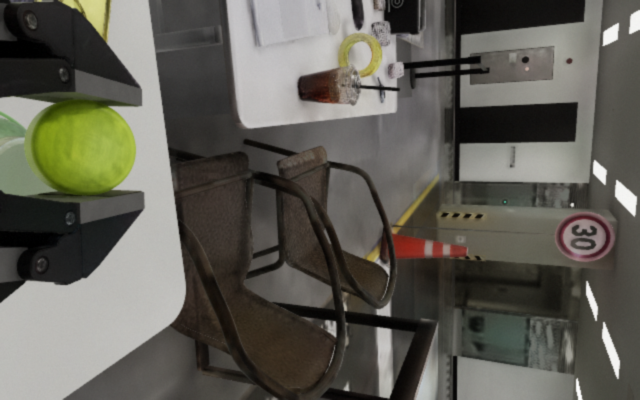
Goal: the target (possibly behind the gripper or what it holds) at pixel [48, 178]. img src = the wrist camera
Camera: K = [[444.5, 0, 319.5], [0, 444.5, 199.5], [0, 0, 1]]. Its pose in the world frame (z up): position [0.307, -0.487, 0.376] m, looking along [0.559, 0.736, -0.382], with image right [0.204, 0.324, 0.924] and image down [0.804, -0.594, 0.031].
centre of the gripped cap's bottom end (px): (79, 148)
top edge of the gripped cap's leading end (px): (77, 100)
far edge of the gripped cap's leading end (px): (127, 149)
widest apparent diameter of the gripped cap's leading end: 104 px
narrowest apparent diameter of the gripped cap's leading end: 93 px
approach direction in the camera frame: [-0.92, -0.03, 0.38]
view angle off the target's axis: 36.1°
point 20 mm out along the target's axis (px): (88, 179)
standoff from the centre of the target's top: 22.0 mm
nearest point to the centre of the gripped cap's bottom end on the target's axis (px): (92, 179)
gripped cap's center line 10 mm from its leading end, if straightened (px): (101, 147)
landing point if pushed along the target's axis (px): (34, 149)
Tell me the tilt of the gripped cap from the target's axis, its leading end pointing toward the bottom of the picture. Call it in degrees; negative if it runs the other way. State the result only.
-0.7
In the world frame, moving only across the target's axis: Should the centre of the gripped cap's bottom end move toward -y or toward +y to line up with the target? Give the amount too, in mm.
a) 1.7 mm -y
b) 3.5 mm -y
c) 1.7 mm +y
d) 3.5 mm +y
a
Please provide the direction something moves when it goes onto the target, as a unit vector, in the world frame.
[0.00, 0.00, -1.00]
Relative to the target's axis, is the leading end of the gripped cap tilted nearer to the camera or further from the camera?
further
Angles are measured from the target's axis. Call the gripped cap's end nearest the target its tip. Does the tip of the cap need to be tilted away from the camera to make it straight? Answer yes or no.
no
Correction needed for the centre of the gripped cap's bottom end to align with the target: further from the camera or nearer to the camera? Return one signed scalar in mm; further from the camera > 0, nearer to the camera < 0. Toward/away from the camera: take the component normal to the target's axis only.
4.7
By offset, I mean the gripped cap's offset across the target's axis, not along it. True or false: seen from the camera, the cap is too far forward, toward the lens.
True
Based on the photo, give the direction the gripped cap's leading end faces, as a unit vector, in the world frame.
[0.22, 0.37, -0.90]
